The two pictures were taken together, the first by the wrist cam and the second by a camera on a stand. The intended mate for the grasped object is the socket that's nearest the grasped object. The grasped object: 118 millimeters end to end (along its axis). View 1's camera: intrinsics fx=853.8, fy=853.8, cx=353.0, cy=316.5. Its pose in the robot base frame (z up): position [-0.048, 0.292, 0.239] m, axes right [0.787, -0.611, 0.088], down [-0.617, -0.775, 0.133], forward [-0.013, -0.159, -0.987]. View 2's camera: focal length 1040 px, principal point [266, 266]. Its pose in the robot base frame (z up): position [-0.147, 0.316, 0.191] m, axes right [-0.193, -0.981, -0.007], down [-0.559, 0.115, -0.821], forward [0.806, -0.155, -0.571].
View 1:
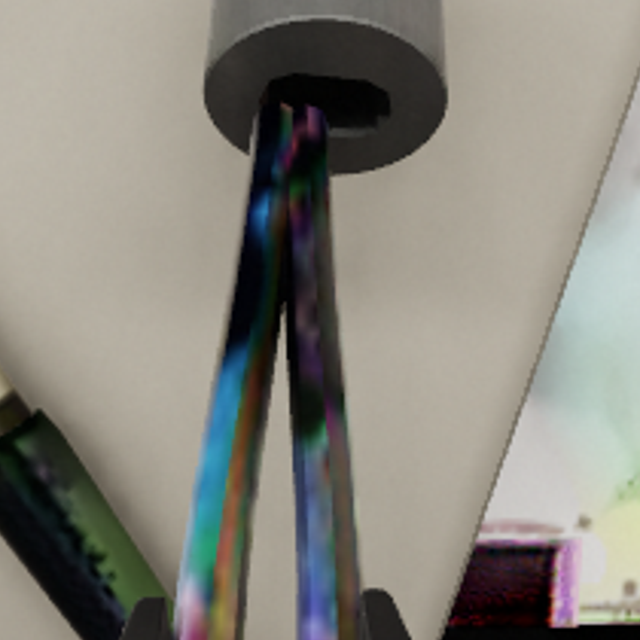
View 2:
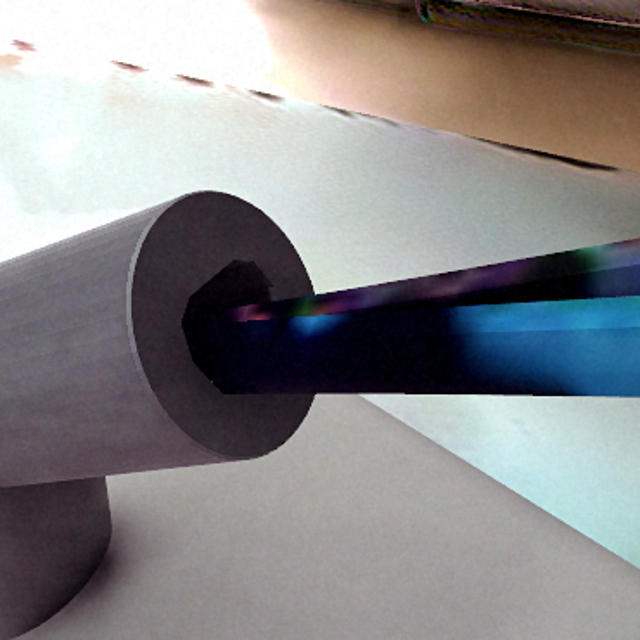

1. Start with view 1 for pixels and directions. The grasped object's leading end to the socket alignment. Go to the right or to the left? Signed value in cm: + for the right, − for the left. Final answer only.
0.5

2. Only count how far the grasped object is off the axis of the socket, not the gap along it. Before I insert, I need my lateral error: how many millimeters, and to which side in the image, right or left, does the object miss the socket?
5 mm, left

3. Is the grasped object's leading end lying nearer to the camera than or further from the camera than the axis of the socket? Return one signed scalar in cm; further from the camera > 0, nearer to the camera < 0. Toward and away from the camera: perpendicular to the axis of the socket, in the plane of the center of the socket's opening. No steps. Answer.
0.2

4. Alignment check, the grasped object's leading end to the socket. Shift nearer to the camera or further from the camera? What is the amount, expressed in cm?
Nearer, 0.2 cm

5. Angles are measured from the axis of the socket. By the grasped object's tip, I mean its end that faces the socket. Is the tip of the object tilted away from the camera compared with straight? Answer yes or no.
no

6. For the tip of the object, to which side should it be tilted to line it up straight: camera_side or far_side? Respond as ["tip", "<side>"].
["tip", "far_side"]

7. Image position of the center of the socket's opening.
[325, 107]

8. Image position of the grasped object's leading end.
[291, 121]

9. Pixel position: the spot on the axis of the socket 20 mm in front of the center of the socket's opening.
[323, 215]

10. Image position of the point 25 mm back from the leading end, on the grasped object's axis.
[285, 266]

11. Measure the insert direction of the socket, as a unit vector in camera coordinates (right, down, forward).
[0.01, -0.91, 0.42]

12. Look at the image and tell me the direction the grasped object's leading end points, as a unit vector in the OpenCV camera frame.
[0.01, -0.94, 0.33]

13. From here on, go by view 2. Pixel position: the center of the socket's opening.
[235, 321]

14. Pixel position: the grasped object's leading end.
[230, 351]

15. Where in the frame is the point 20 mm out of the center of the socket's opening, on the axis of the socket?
[344, 295]

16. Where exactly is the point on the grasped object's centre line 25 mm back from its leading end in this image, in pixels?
[383, 337]

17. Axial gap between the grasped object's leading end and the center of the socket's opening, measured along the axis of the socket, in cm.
0.2 cm

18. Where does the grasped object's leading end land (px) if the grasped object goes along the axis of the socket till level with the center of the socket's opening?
[221, 353]

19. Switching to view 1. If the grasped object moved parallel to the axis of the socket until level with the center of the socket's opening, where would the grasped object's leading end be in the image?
[291, 112]
